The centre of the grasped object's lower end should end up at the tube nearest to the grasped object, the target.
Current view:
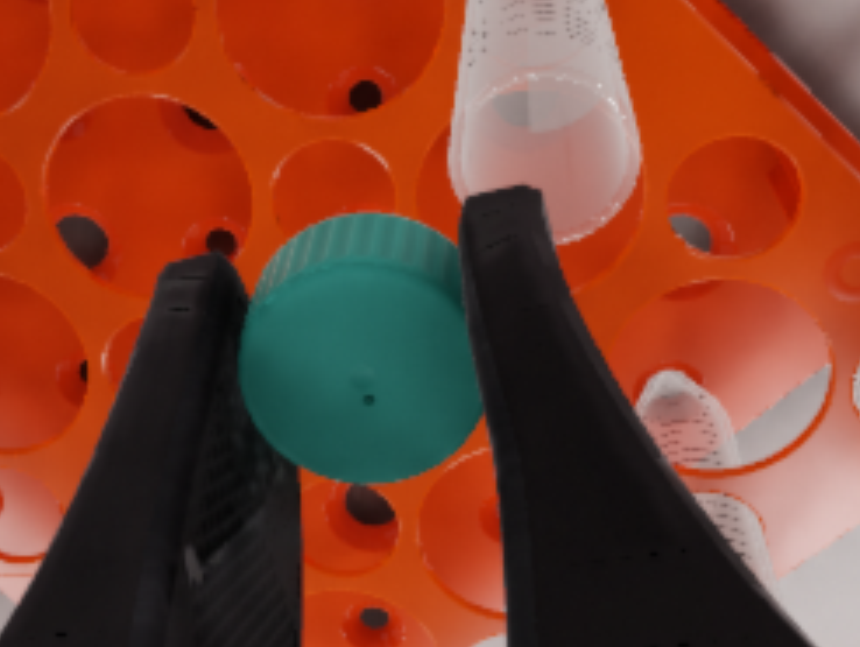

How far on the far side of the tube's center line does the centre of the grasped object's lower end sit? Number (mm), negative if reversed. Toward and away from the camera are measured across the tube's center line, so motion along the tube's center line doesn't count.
13.3

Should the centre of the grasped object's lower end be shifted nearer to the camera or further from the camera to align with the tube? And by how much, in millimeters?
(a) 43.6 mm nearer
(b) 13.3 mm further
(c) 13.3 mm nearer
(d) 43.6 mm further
c

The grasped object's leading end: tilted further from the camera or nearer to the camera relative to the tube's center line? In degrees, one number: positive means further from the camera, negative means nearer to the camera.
-0.7

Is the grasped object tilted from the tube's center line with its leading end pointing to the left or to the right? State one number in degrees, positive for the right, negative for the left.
-1.0
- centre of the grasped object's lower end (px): (370,325)
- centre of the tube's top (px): (543,158)
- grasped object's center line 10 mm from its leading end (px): (362,375)
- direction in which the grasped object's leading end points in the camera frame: [0.16, -0.44, 0.88]
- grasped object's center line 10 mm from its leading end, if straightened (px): (360,374)
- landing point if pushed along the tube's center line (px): (378,285)
